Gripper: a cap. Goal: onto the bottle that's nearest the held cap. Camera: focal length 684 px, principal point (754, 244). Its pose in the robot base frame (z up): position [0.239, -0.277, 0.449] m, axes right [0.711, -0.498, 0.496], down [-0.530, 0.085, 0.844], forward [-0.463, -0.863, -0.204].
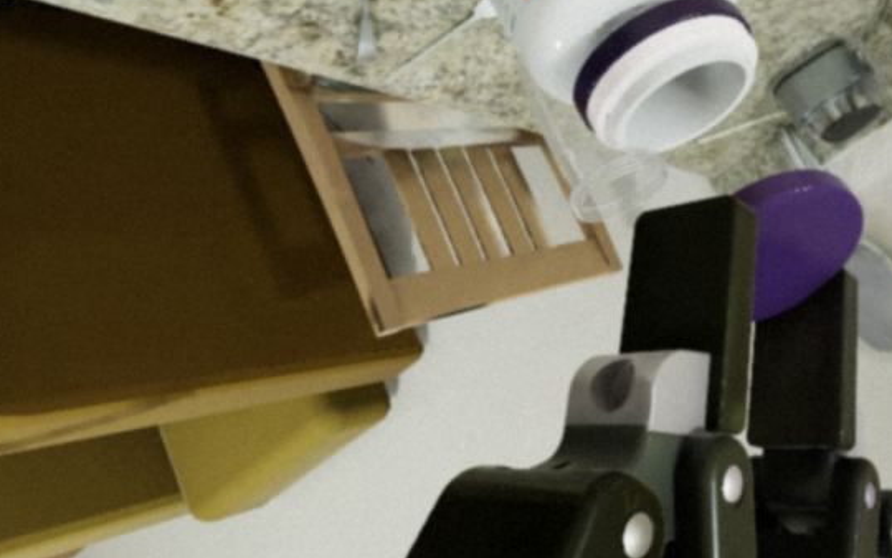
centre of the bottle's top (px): (687, 108)
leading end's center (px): (767, 243)
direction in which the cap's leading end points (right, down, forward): [-0.43, -0.71, 0.56]
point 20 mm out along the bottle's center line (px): (735, 189)
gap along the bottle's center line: 33 mm
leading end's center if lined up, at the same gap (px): (767, 243)
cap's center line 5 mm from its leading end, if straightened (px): (780, 265)
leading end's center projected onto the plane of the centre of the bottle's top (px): (687, 108)
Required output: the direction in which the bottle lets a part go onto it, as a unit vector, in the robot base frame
[0.00, 0.00, -1.00]
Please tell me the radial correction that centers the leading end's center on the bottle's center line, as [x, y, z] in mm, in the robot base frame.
[0.1, 0.1, 0.0]
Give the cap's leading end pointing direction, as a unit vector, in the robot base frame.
[-0.19, -0.33, -0.92]
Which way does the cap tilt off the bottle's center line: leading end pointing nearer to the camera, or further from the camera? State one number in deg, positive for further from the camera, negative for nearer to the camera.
23
